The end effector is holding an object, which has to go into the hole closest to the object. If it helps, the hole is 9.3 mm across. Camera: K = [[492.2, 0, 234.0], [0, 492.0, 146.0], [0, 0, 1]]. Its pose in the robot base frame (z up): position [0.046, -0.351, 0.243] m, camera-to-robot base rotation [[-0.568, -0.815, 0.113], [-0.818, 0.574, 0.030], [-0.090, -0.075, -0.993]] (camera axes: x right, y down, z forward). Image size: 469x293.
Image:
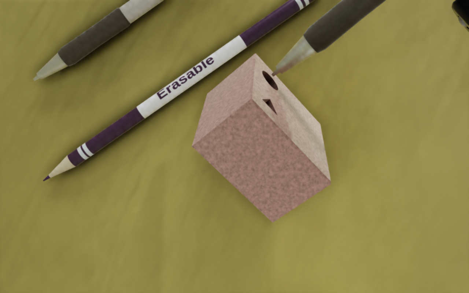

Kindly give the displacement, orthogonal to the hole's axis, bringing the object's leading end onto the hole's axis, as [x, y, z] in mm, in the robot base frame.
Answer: [-1.3, 0.5, 1.3]
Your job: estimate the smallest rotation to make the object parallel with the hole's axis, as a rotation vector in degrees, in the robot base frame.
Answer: [0, 0, -1]
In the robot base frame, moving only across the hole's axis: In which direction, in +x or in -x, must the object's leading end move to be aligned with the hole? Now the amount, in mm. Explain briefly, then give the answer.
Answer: Move down in the image ≈ 1.0 mm, along [-0.98, -0.07, -0.18]
Move away from the camera ≈ -1.6 mm, along [0.19, -0.34, -0.92]
x: 1.0 × -0.98 + -1.6 × 0.19 = -1.3 mm
Answer: 1.3 mm -x
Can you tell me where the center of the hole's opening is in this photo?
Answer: (270, 80)
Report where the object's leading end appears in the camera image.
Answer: (272, 75)
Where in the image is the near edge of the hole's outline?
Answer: (267, 82)
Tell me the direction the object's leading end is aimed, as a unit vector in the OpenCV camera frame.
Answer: [-0.73, 0.58, 0.37]
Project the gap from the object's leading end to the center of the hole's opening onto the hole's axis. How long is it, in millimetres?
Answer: 1.6 mm
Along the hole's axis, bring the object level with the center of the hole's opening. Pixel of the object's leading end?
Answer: (269, 77)
